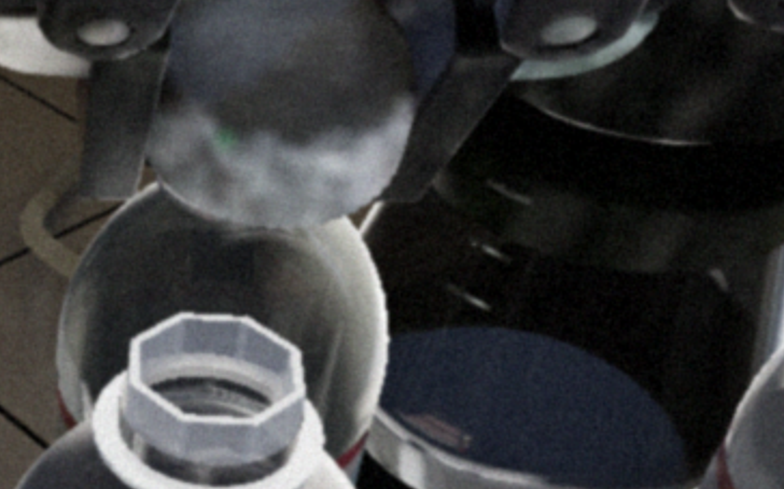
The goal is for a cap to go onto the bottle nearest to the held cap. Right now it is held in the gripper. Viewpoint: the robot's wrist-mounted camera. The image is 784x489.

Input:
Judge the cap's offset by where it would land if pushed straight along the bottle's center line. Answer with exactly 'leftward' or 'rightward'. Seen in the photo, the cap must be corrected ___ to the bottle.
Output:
leftward
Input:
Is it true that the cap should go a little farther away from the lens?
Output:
Yes
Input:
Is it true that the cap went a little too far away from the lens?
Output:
No
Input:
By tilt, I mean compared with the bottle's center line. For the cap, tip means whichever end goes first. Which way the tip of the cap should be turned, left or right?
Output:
It should be turned to the right.
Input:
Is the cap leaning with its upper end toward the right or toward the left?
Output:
Its upper end is leaning toward the right.
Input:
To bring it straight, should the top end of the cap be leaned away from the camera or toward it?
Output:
Lean it 14 degrees away from the camera.
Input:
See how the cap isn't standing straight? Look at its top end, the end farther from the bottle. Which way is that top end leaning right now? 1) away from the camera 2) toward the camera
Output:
2
